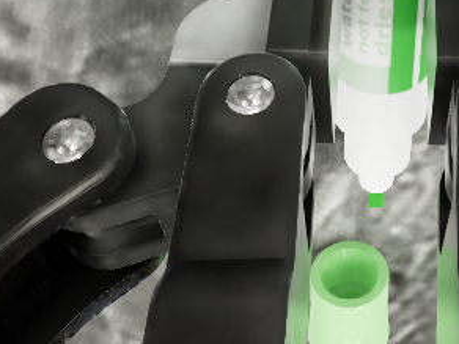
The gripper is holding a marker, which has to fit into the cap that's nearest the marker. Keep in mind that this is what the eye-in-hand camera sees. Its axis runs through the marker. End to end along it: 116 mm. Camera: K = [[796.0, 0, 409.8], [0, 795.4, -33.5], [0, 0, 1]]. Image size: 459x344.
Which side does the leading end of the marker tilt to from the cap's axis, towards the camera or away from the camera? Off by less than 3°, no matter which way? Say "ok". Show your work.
If it were straight, the marker would be seen about 40° from end-on
It's seen about 40° from end-on
Its back end leans 40 - 40 = 0°
=> ok

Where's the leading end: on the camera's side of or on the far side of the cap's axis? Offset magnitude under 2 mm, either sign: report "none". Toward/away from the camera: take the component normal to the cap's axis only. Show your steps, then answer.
Leading end at (375, 201), cap at (349, 272)
Gap along the axis ≈ 28.7 mm
Pushed straight in, it lands at (371, 293)
Its miss has a component of 19.9 px towards the camera
Scale that way ≈ 4.08 px/mm
Offset = 19.9 / 4.08 = 4.9 mm
=> Camera's side

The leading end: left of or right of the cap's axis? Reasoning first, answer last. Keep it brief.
Leading end at (375, 201), cap at (349, 272)
Gap along the axis ≈ 28.7 mm
Pushed straight in, it lands at (371, 293)
Its miss has a component of 22.6 px right
Scale that way ≈ 4.65 px/mm
Offset = 22.6 / 4.65 = 4.9 mm
=> Right

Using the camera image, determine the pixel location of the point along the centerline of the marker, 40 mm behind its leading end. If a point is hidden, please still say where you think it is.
(382, 39)

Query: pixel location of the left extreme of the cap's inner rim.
(319, 272)

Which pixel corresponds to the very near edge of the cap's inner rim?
(348, 299)

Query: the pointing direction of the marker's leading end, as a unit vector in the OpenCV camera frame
[-0.05, 0.84, 0.54]

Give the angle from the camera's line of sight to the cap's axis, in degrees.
36°

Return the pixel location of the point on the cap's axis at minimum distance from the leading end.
(351, 182)
